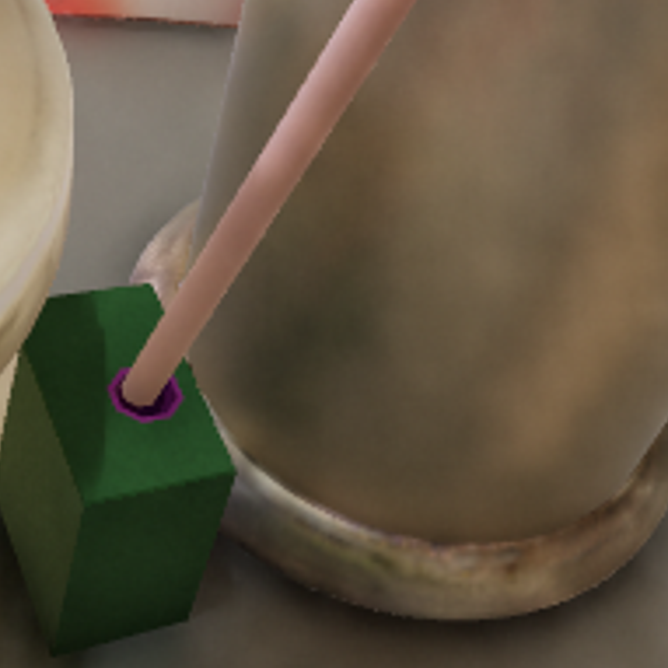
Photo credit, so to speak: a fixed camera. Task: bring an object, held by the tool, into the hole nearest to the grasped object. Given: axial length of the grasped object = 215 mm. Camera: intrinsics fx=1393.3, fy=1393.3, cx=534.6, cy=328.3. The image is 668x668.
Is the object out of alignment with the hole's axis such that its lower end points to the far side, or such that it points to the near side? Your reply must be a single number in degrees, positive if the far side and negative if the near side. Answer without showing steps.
8

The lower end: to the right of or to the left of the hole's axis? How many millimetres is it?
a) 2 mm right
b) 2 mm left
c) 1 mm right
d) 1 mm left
d

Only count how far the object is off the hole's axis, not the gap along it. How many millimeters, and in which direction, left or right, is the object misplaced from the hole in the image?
1 mm, left

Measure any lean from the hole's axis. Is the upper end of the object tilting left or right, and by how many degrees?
Right, 10 degrees

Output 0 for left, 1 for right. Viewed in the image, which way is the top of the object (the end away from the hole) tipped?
1
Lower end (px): (139, 391)
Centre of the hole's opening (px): (145, 393)
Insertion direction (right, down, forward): [-0.34, 0.65, 0.68]
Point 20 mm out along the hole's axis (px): (167, 304)
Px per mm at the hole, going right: 6.9
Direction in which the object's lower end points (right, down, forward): [-0.50, 0.50, 0.71]
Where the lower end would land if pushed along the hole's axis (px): (137, 397)
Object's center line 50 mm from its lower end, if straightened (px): (198, 140)
